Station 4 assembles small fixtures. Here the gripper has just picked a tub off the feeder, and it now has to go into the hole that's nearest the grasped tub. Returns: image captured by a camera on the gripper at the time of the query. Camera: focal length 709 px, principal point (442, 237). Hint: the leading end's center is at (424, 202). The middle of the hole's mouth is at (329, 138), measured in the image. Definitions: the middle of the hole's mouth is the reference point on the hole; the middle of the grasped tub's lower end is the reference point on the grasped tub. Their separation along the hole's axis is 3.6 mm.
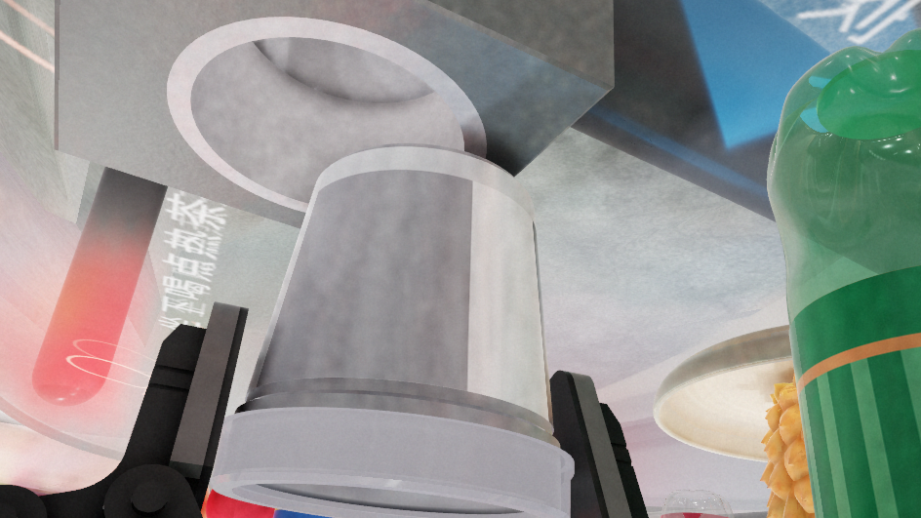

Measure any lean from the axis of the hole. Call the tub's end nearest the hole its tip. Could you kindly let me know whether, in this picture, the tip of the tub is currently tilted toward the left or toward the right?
The tip is tilted toward the left.
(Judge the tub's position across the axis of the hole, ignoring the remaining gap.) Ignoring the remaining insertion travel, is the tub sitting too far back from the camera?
Yes.
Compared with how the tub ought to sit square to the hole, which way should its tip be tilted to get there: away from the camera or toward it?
Away from the camera
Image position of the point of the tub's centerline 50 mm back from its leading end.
(400, 412)
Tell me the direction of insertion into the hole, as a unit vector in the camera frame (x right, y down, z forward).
[0.11, -0.86, 0.49]
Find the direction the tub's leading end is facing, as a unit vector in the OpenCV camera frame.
[0.09, -0.89, 0.45]
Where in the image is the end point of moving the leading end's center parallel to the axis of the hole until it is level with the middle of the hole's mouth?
(426, 189)
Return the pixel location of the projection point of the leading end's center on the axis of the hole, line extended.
(326, 151)
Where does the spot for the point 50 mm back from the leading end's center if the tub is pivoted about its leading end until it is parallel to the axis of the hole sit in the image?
(395, 409)
